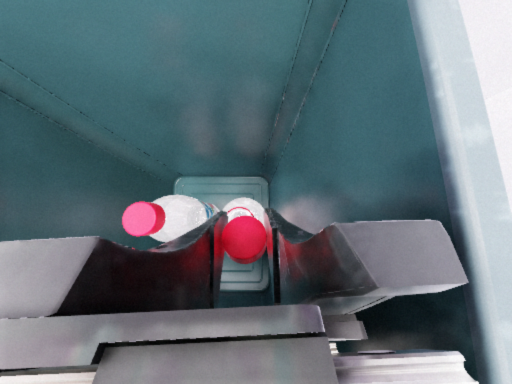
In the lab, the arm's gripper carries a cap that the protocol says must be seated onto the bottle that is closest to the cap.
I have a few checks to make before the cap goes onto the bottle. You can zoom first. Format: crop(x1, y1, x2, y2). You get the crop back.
crop(180, 190, 290, 300)
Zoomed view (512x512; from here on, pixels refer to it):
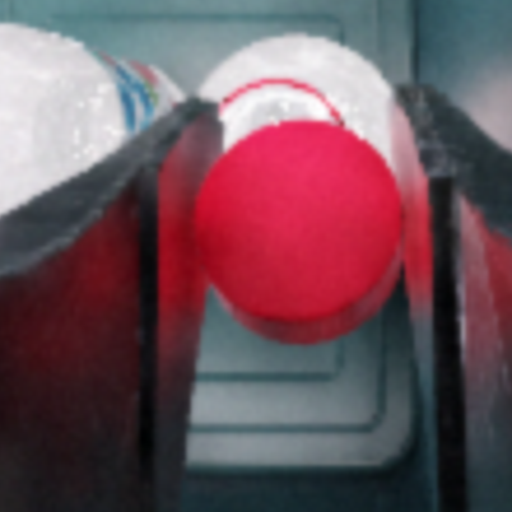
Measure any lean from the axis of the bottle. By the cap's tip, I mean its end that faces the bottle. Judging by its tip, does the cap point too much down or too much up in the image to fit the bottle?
down
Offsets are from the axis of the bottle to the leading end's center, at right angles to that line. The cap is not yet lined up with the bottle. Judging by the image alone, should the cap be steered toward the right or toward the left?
Toward the left
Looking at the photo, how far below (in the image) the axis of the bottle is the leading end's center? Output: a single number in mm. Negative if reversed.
+12.9
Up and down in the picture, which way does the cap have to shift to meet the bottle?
Up
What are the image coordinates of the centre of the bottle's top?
(269, 154)
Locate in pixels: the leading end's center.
(305, 240)
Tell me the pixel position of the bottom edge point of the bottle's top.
(268, 220)
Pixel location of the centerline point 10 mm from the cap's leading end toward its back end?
(299, 218)
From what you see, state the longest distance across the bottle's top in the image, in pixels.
130
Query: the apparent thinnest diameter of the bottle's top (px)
126
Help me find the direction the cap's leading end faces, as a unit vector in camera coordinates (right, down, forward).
[0.05, 0.57, 0.82]
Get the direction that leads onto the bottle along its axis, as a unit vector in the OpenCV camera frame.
[0.00, 0.15, 0.99]
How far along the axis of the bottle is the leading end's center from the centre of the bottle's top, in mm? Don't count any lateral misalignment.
Can't tell exactly from nearly end-on: probably 15 to 33 mm. A look from the side would help.
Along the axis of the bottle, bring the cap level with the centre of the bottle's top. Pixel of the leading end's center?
(313, 222)
